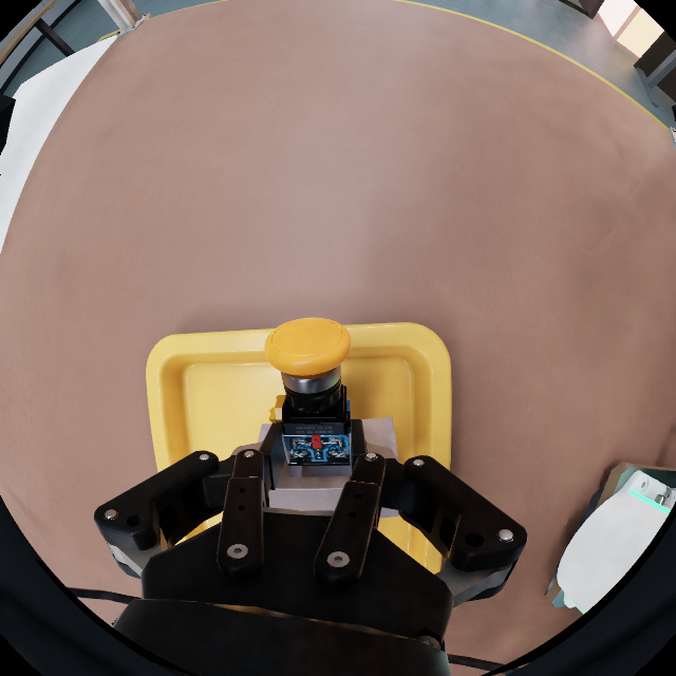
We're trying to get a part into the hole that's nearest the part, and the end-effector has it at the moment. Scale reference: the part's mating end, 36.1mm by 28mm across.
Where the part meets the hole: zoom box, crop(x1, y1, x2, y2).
crop(210, 240, 490, 520)
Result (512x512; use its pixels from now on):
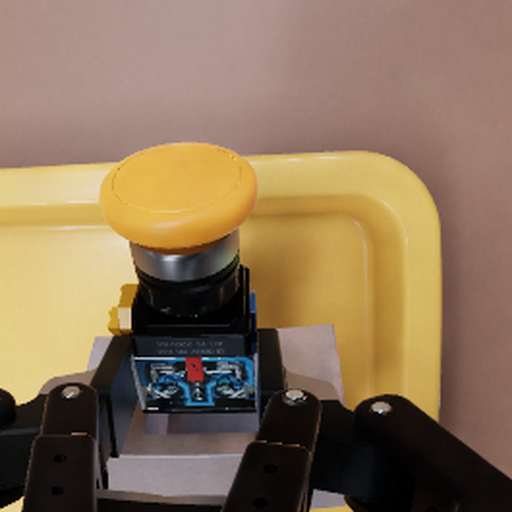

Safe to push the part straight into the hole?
Not yet. Tilt the part's tail end 4 degrees left, pivoting on its leading end. Move the part 1.0 mm left and 4.5 mm to the far side. Then push it straight in.

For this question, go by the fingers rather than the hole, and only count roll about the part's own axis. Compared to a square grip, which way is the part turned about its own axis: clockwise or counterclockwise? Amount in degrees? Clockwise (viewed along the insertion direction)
counterclockwise, 1 degree

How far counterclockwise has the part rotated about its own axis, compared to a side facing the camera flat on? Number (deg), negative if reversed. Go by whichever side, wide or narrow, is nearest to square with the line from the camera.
-9
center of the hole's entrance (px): (204, 397)
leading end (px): (202, 379)
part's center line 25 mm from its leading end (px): (195, 327)
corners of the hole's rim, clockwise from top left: (155, 365), (259, 360), (260, 431), (145, 434)
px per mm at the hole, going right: 2.9
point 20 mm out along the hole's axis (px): (195, 361)
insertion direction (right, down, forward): [0.11, 0.84, 0.53]
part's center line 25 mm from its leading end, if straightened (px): (189, 328)
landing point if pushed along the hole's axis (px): (209, 406)
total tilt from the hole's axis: 4 degrees
